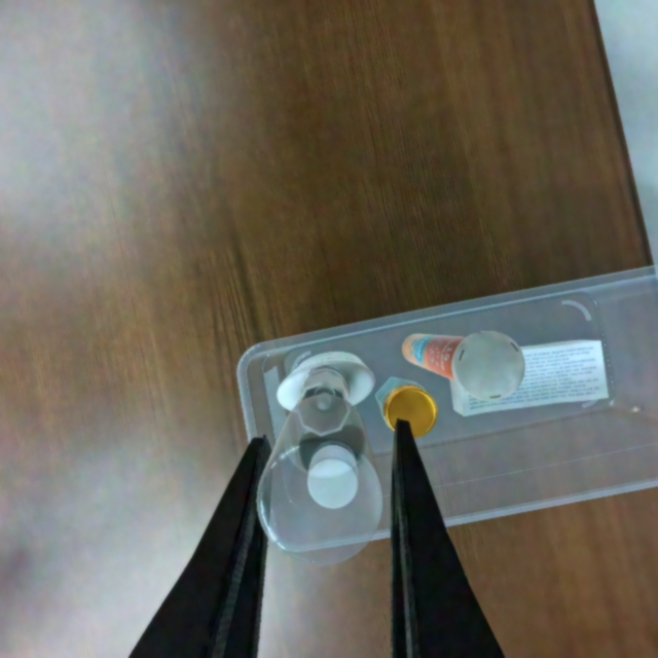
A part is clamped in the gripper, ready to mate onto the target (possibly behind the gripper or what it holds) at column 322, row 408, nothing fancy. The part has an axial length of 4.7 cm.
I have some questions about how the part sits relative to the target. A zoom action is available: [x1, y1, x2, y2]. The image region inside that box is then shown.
[250, 350, 450, 550]
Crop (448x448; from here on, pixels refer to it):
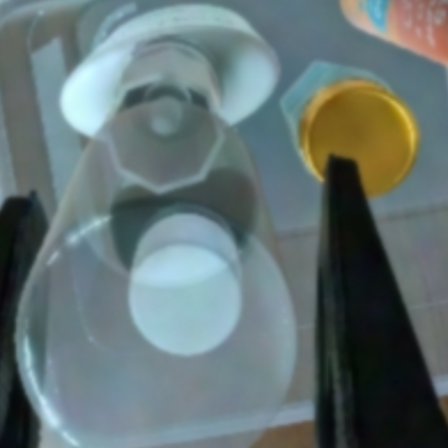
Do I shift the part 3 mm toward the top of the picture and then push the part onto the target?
Yes. It's already straight, so go ahead.
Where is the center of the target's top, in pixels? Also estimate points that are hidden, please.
[163, 132]
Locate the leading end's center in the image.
[167, 193]
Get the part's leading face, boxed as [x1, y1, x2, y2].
[74, 100, 260, 286]
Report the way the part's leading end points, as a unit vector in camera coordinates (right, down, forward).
[0.01, 0.00, 1.00]
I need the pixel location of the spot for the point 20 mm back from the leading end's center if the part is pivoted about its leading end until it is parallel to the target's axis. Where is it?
[163, 241]
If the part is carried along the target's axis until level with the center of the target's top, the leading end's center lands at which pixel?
[171, 146]
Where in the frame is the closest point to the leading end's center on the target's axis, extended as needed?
[157, 175]
